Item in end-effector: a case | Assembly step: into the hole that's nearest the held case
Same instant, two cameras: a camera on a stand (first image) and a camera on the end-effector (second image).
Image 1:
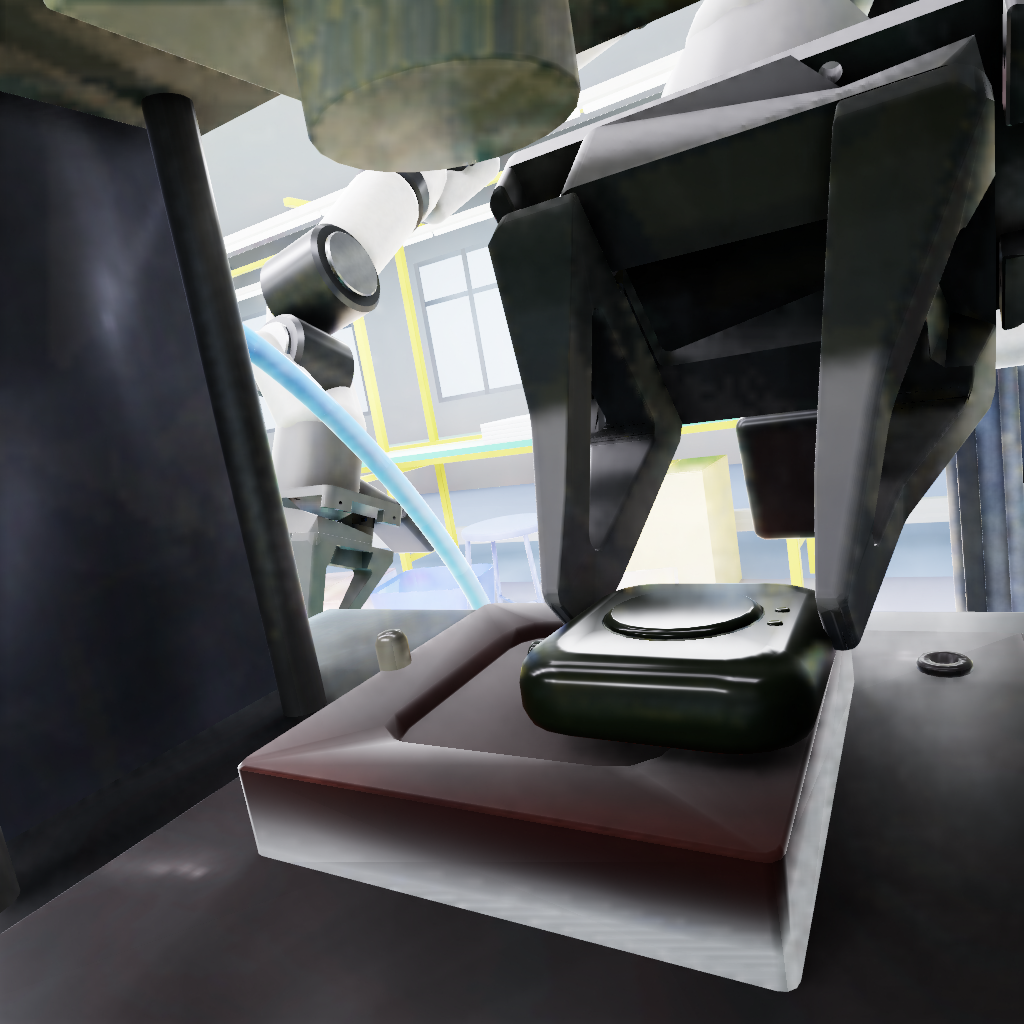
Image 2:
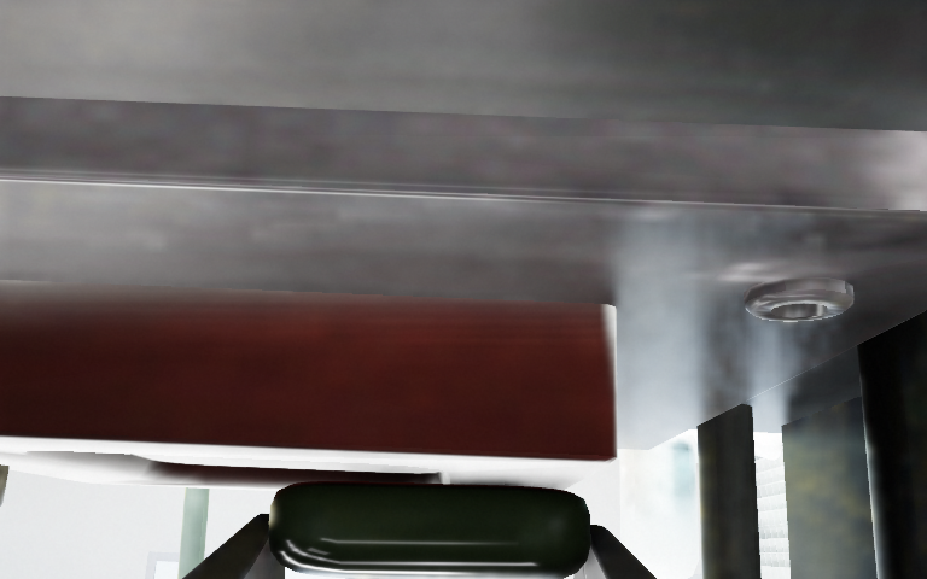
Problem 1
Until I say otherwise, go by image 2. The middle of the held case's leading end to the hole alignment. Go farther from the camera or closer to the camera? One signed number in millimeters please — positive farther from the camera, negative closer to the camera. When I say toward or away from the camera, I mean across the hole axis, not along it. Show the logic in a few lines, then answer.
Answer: Image 2: leading end at x=434, y=500, hole at x=270, y=476
Image 1: leading end at x=688, y=681, hole at x=569, y=675
Let g be the gap along the axis, d the offset away from image 2's camera, and s the offset to the right in image 2
s ≈ 22.2 mm
In image 2 it looks 2.0 mm out along the axis: 1.0 g + 0.06 d - 0.01 s = 2.0
In image 1 it looks 17.2 mm across the axis (right is positive): -0.58 d + 0.82 s = 17.2
Solving: g = 2.1 mm, d = 1.7 mm
=> -1.7
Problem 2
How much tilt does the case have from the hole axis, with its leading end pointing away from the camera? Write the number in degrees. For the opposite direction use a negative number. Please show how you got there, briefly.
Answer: If it were straight, the case would be seen about 87° from end-on
It's seen about 85° from end-on
Its tail end leans 87 - 85 = 2° closer to the camera, so its leading end points farther from the camera
=> 2
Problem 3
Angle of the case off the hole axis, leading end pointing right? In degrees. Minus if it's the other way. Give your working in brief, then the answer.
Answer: Leading end at x=434, y=500
10 mm back along its center line: x=431, y=577
If it were straight, that would be at x=430, y=577
The difference has a component of 0.6 px right
At about 7.45 px/mm, that's 0.6 / 7.45 = 0.1 mm
Its tail end leans asin(0.1 / 10) = 1° that way, so its leading end points left
=> -1
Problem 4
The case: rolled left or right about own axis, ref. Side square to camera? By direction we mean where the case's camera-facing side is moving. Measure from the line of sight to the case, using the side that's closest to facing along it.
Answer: left
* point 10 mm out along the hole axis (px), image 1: x=560, y=619
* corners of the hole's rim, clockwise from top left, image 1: x=362, y=736, x=520, y=620, x=745, y=623, x=659, y=773
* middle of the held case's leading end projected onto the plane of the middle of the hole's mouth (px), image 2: x=435, y=485
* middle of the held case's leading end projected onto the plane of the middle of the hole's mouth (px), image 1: x=690, y=694
